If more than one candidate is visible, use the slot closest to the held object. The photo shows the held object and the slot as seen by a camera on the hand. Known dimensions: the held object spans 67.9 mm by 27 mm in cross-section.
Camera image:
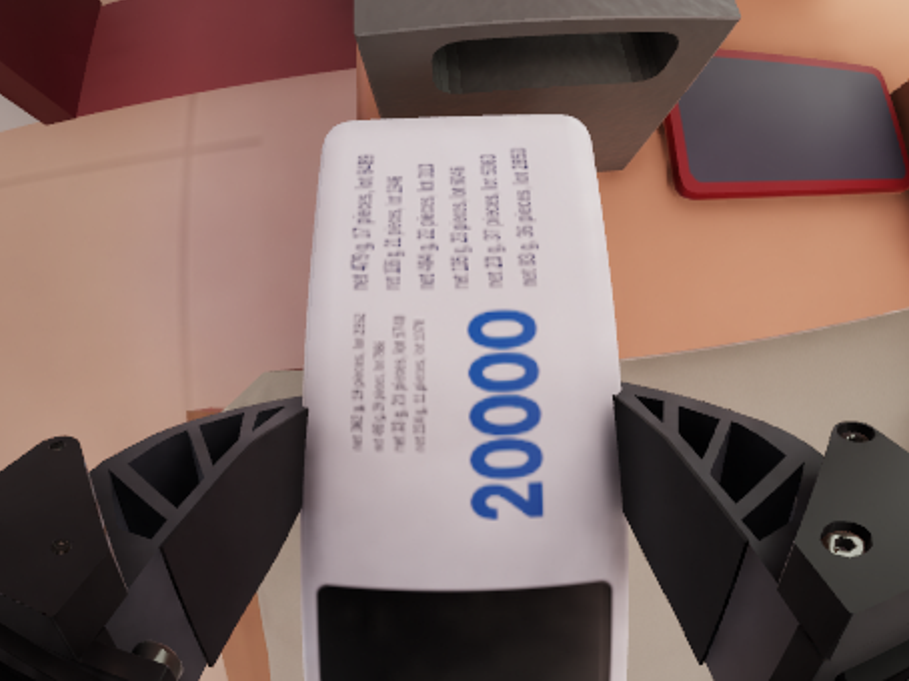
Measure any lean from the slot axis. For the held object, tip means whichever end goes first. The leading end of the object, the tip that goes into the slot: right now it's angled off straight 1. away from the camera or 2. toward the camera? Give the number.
1
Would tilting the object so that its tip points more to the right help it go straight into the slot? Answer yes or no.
no
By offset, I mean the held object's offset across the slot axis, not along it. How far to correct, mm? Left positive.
-30.0 mm
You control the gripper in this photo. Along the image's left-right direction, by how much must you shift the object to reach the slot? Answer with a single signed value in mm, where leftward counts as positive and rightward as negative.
-30.0 mm
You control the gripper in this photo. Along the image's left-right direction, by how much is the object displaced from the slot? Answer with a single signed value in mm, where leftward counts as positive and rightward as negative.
+30.0 mm
